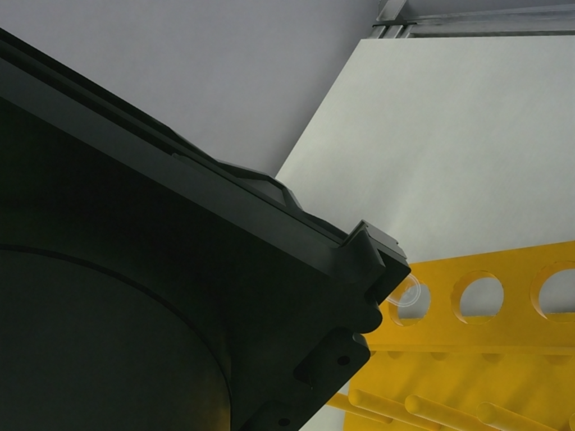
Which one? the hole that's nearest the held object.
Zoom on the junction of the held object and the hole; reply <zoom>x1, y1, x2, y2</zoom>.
<zoom>370, 250, 480, 360</zoom>
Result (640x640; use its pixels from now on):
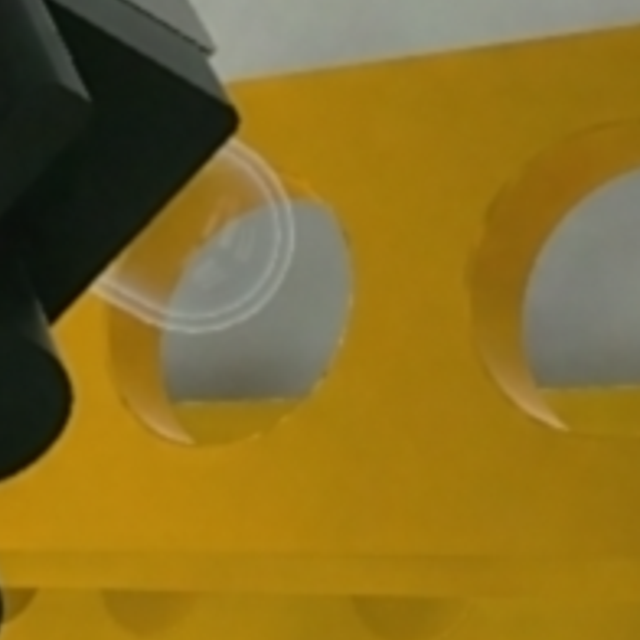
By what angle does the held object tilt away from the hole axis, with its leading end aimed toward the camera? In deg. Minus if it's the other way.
12
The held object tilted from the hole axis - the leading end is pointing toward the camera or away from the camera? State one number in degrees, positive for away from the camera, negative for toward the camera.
-12
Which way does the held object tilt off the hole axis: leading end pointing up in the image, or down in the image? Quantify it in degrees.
0°
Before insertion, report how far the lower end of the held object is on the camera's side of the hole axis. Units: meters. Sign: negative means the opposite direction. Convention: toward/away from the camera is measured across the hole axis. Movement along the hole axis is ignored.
0.005
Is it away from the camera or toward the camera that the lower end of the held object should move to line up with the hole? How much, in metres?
Away, 0.005 m
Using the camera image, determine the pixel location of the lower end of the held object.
[261, 270]
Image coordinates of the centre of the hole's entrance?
[222, 302]
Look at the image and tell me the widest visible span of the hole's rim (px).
288 px
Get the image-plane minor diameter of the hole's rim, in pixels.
229 px
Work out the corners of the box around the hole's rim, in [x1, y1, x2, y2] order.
[104, 167, 348, 443]
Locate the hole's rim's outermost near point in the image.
[327, 362]
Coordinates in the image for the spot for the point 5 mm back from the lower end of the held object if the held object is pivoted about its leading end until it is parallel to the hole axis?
[222, 248]
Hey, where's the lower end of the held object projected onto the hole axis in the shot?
[196, 288]
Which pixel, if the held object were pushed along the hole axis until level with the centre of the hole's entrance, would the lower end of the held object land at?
[288, 285]
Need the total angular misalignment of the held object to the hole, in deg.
12°
